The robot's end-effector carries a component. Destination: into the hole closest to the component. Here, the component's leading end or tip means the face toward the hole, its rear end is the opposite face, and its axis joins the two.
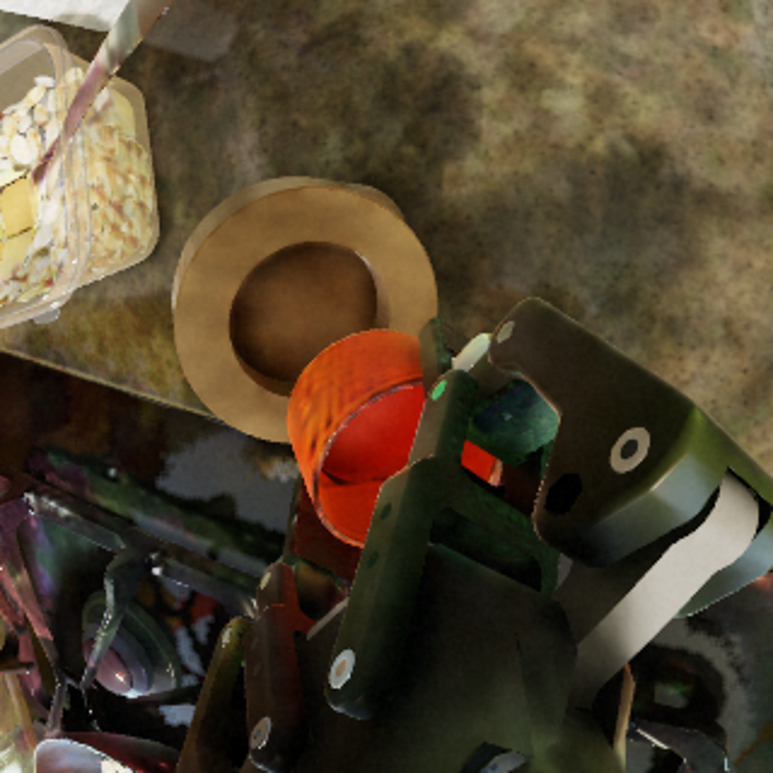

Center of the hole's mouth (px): (311,323)
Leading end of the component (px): (368,405)
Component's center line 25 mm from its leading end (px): (400,451)
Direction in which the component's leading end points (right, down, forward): [-0.36, -0.48, 0.80]
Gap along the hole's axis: 25 mm
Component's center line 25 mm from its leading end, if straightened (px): (397,446)
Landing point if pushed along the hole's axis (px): (346,373)
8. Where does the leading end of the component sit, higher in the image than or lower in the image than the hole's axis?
Lower
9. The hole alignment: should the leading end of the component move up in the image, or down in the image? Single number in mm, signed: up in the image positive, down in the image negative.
19
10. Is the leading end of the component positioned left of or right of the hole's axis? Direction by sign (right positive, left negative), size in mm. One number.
11
